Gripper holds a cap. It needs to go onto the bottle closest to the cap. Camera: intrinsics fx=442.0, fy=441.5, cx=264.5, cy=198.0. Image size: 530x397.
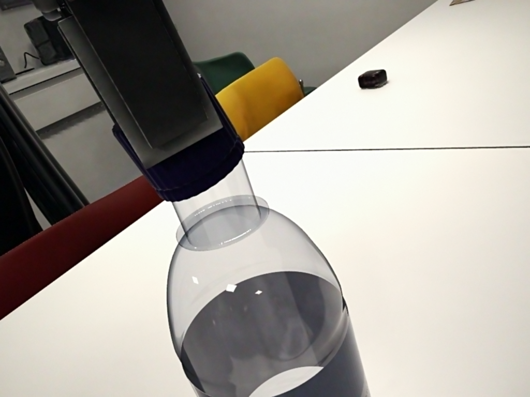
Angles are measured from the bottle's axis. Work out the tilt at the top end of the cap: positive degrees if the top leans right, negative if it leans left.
-12°
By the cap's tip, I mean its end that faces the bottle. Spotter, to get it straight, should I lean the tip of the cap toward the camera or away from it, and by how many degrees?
Toward the camera, 3°
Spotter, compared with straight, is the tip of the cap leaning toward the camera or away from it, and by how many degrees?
Away from the camera, 3°
